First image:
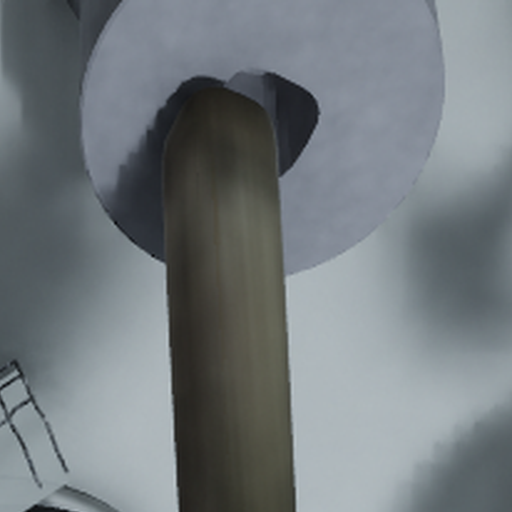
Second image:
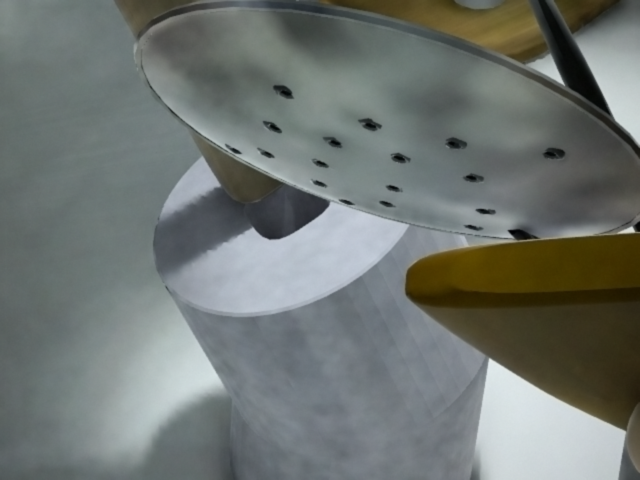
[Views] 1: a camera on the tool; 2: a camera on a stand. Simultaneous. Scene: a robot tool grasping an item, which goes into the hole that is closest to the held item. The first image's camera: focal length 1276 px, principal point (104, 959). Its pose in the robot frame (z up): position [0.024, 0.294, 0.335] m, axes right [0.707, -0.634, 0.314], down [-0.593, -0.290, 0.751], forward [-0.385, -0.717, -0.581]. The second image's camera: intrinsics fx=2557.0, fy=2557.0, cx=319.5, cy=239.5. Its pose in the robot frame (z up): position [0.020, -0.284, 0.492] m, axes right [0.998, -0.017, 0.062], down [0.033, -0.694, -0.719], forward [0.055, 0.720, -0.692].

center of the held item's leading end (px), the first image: (217, 128)
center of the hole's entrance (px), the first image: (259, 126)
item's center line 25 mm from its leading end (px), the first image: (222, 227)
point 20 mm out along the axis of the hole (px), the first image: (264, 202)
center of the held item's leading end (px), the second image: (262, 177)
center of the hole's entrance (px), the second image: (287, 203)
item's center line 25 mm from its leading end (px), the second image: (220, 103)
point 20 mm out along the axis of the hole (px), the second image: (255, 143)
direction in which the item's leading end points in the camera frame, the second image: [0.36, 0.66, 0.66]
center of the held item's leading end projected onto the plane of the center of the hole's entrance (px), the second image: (267, 189)
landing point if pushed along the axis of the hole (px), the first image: (217, 114)
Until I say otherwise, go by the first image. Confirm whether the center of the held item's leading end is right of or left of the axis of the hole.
left
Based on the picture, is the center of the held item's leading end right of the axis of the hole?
no
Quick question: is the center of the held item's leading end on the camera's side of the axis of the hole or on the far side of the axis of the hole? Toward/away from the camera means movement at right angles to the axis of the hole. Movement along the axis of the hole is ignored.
camera's side
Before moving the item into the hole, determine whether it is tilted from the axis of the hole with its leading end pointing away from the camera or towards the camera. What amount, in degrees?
1.2° towards
